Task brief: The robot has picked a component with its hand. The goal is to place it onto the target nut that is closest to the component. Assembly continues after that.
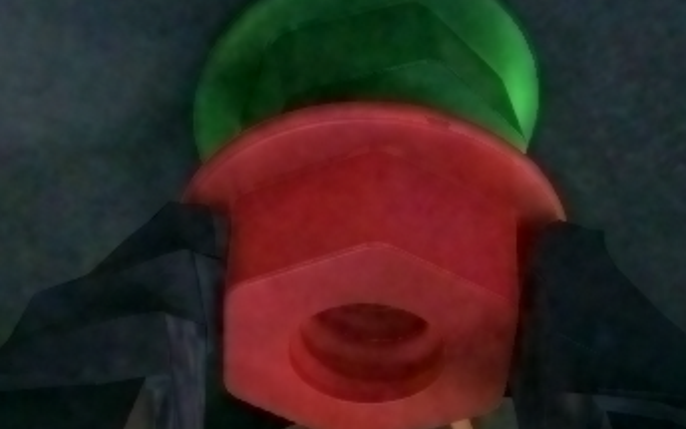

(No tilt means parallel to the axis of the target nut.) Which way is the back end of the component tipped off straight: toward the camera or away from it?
The back end is tipped away from the camera.
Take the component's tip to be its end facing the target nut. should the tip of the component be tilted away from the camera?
yes
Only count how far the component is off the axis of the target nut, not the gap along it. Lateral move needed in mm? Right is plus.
2.8 mm
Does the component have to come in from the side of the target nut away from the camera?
No
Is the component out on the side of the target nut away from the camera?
No
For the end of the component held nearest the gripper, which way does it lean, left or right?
left
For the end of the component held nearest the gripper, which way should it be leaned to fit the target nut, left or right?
right
